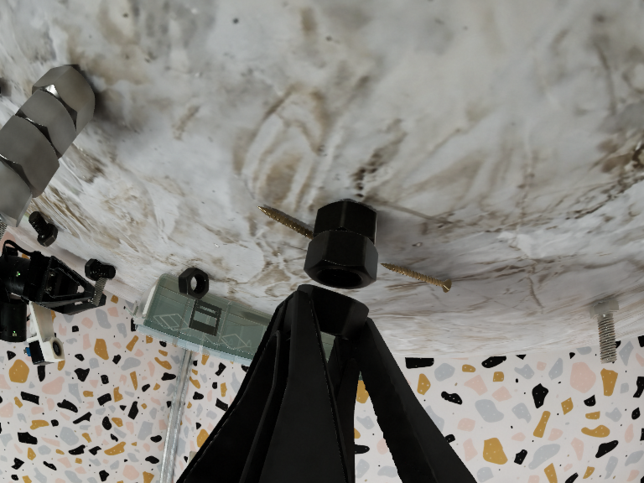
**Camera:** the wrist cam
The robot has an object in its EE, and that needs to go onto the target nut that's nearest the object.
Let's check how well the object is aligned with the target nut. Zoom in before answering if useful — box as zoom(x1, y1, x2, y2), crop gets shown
zoom(290, 210, 420, 340)
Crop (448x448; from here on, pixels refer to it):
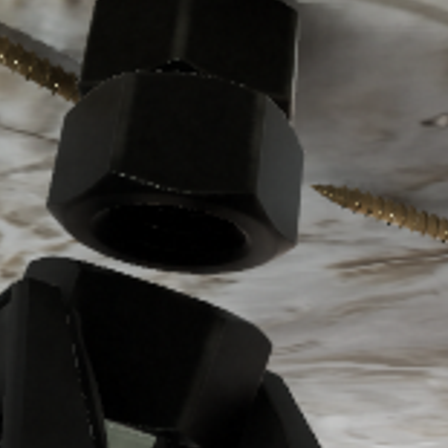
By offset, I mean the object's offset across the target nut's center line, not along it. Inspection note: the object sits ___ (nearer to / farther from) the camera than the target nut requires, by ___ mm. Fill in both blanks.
Farther from, 2 mm
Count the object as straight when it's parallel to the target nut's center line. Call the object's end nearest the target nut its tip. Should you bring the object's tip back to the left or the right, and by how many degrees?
The left, 11°
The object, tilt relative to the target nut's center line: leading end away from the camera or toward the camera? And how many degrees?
12 deg toward
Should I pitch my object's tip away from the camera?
Yes.
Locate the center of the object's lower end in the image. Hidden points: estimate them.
[154, 293]
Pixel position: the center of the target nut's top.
[169, 238]
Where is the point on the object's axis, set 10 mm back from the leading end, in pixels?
[117, 395]
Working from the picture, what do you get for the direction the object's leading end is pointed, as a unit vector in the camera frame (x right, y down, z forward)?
[0.34, -0.91, 0.25]
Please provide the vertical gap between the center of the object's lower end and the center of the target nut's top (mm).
5
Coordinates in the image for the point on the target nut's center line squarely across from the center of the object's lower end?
[162, 289]
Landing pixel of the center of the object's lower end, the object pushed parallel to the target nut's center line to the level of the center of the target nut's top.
[162, 243]
